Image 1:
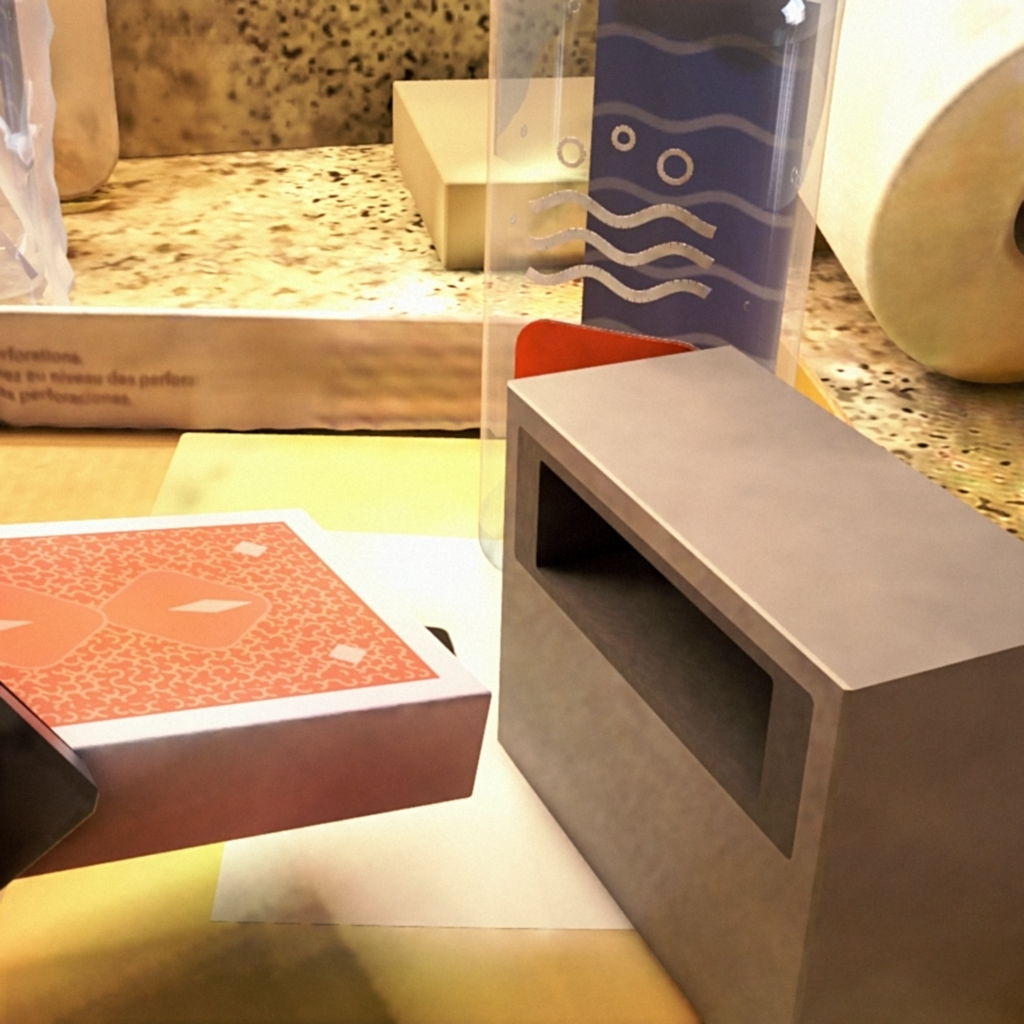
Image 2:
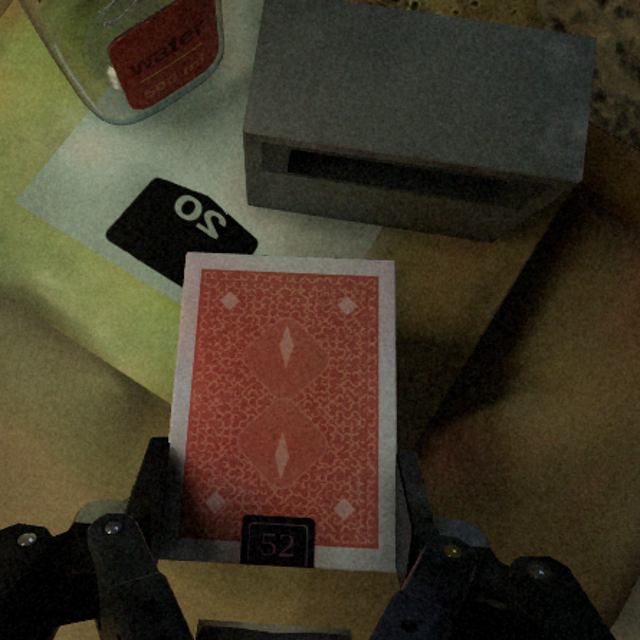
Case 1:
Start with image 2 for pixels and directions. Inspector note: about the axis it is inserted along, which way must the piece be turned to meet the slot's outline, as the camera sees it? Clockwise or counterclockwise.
clockwise
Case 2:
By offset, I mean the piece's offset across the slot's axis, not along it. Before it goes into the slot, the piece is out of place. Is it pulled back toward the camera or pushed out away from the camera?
Pushed out
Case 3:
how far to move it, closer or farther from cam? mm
closer, 12 mm
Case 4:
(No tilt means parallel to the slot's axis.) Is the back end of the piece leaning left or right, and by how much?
Right, 6.8°
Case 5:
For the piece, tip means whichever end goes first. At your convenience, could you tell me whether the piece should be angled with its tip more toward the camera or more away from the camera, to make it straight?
Toward
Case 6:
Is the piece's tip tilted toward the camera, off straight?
No.
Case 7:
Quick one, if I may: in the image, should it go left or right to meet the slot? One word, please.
right
